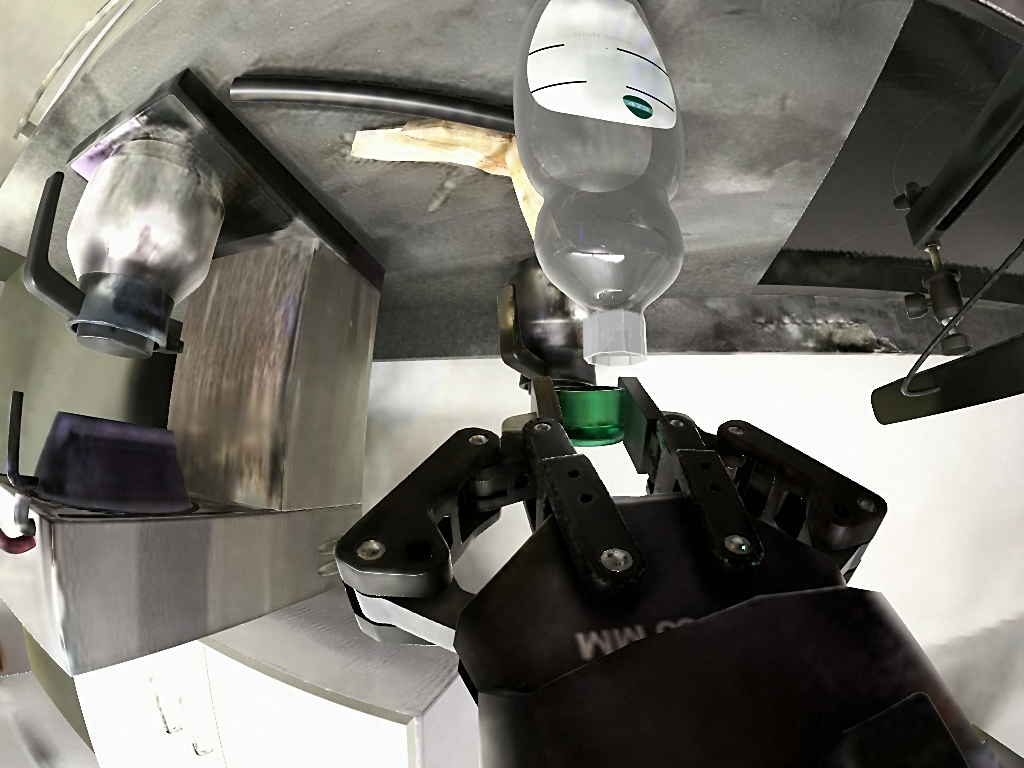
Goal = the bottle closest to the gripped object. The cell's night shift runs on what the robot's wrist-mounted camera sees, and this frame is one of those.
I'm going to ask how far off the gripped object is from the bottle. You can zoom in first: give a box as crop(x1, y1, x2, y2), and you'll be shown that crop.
crop(480, 270, 690, 480)
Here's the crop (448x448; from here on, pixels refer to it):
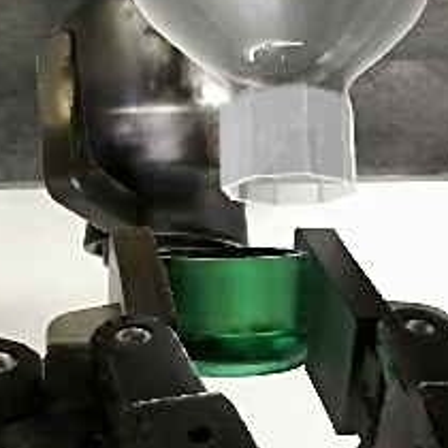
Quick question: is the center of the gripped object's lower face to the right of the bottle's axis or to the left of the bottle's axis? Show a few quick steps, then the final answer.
Leading end at x=226, y=252, bottle at x=289, y=191
Gap along the axis ≈ 11.2 mm
Pushed straight on, it lands at x=226, y=191
Its miss has a component of 63.3 px to the left
Scale that way ≈ 5.51 px/mm
Offset = 63.3 / 5.51 = 11.5 mm
=> left
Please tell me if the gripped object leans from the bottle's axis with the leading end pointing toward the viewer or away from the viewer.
toward
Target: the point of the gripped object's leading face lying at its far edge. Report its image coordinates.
x=228, y=246
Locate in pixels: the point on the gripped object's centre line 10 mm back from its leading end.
x=226, y=307
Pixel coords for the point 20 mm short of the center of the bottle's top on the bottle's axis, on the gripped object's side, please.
x=290, y=301
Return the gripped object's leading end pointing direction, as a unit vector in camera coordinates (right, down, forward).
[-0.02, -1.00, -0.05]
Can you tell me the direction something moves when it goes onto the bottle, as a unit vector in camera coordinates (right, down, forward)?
[0.04, -0.98, 0.19]
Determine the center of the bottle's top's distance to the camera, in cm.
17.2 cm
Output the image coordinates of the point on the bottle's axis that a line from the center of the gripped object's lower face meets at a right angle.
x=290, y=252
